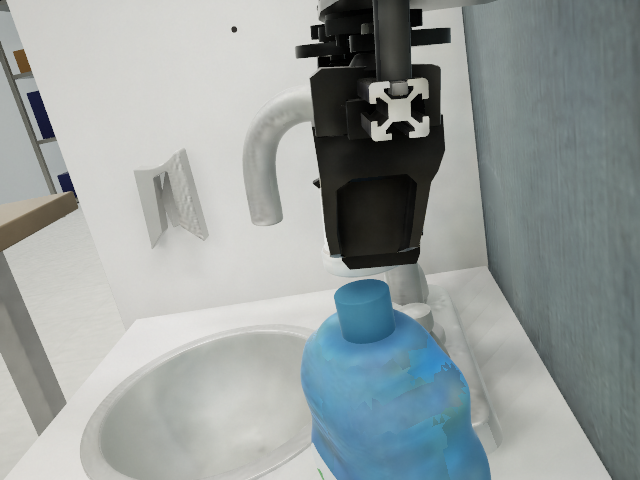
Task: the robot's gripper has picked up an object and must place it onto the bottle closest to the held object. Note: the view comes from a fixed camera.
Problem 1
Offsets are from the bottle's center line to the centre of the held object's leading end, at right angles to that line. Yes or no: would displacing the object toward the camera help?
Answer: Yes
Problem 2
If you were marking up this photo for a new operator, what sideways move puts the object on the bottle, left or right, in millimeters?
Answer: Left, 3.1 mm
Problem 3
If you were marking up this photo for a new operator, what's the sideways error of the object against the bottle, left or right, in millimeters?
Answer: Right, 3.1 mm
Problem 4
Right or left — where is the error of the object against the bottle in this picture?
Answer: Right
